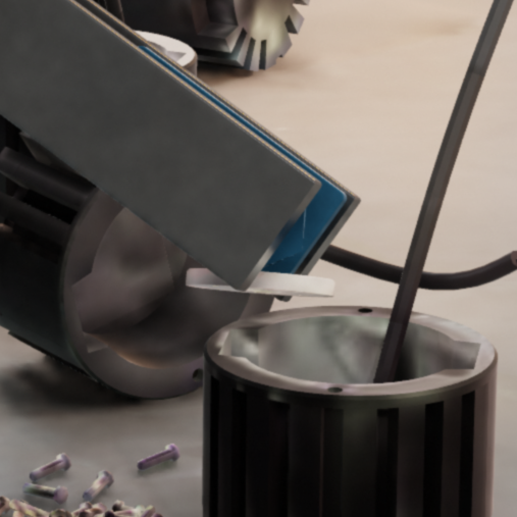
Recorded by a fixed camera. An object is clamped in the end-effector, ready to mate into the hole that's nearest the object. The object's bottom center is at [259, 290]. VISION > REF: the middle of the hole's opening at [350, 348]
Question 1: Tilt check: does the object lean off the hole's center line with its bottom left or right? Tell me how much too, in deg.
3° left

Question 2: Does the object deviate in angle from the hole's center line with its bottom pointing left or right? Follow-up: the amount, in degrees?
3° left

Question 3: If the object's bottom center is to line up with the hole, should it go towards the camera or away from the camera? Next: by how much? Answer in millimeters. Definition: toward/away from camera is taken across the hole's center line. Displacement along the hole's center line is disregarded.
2.4 mm towards

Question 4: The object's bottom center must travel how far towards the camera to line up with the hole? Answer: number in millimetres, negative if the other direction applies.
2.4

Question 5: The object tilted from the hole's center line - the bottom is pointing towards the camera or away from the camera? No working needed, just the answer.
Towards

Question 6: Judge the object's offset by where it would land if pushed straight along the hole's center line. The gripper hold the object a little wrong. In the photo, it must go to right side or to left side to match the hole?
Right side

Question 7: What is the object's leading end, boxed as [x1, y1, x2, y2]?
[185, 284, 333, 297]

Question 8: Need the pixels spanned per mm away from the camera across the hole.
1.8

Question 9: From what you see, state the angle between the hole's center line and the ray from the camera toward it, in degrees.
72

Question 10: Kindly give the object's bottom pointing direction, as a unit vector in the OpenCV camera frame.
[-0.08, 0.99, -0.08]

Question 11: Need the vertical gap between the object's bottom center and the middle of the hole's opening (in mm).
9.4

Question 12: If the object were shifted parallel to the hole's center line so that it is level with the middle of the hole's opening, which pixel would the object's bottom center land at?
[259, 342]
